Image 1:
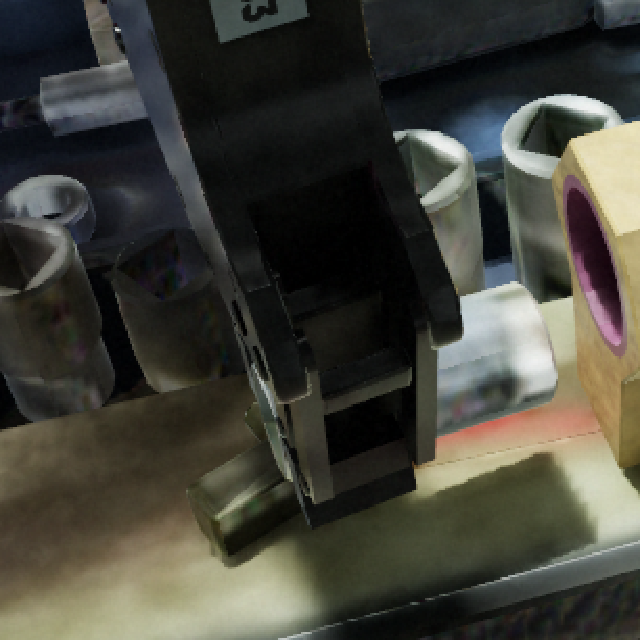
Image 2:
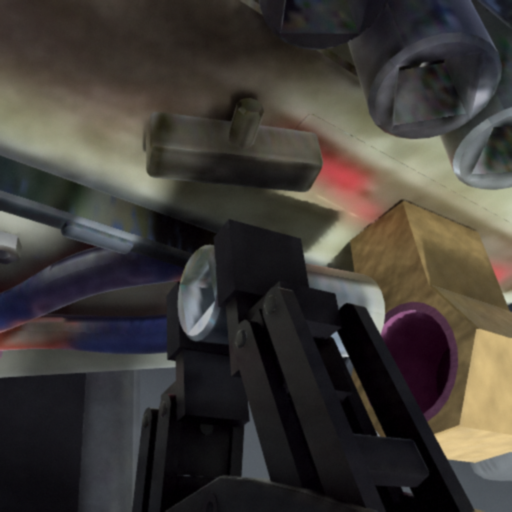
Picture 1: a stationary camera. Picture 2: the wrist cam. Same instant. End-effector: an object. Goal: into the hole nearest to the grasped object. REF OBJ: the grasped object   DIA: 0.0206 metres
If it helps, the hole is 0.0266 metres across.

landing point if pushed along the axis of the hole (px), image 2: (390, 324)
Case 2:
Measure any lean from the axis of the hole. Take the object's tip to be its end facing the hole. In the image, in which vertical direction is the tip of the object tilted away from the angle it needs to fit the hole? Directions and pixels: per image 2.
Up
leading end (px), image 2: (358, 315)
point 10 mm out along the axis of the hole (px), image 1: (535, 282)
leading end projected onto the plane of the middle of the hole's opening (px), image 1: (600, 322)
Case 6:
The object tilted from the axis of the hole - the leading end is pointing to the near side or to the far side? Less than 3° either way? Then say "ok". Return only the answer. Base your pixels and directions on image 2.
ok
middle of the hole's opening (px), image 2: (406, 363)
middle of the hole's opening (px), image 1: (594, 266)
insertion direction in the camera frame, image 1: [0.94, -0.27, 0.21]
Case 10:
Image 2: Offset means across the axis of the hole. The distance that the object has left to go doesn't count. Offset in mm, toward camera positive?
-8.4 mm
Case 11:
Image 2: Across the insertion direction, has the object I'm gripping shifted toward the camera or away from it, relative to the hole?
It has shifted away from the camera.
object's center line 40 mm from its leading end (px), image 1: (300, 411)
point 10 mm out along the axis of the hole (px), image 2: (377, 356)
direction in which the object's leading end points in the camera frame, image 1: [0.92, -0.26, 0.30]
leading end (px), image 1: (535, 341)
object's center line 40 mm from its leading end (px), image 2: (217, 294)
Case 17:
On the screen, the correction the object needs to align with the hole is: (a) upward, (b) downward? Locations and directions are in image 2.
(b) downward
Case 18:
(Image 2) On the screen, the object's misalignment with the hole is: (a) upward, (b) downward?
(a) upward
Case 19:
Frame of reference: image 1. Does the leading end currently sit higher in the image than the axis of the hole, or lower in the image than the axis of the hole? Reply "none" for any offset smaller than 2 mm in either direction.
lower
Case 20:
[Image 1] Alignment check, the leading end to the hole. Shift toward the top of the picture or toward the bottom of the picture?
up
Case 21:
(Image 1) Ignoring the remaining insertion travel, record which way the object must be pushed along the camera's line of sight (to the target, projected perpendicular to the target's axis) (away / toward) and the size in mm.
Toward, 7.7 mm
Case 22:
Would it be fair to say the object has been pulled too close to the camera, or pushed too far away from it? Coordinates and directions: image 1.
pushed
